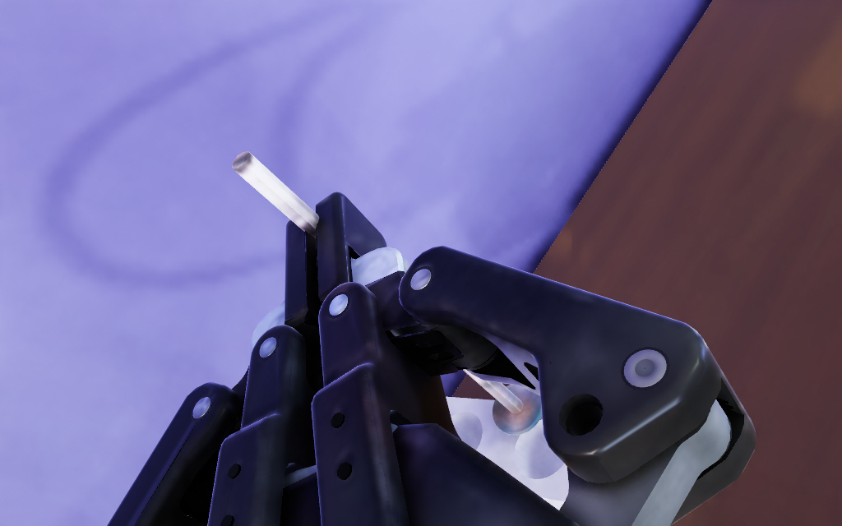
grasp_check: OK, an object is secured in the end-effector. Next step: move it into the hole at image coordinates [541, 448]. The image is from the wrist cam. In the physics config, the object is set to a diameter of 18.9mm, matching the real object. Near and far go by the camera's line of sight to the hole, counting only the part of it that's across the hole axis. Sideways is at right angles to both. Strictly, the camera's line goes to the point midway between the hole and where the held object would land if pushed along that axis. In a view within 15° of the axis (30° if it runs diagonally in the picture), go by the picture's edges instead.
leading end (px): [519, 409]
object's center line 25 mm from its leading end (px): [484, 378]
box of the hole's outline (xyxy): [514, 419, 570, 479]
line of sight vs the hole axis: 38.6°
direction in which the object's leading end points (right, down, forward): [0.54, 0.53, 0.66]
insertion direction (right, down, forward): [0.59, 0.57, 0.57]
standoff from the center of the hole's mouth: 7.1 mm
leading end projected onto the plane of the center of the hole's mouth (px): [529, 418]
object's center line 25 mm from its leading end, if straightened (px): [479, 373]
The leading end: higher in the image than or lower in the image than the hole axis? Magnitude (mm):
5.0 mm higher
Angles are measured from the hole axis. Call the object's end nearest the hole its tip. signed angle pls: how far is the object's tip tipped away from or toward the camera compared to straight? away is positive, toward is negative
+6.5°
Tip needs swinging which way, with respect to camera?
Toward the camera.
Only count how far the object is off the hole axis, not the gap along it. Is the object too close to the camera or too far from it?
Too far
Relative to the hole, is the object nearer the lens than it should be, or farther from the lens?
Farther
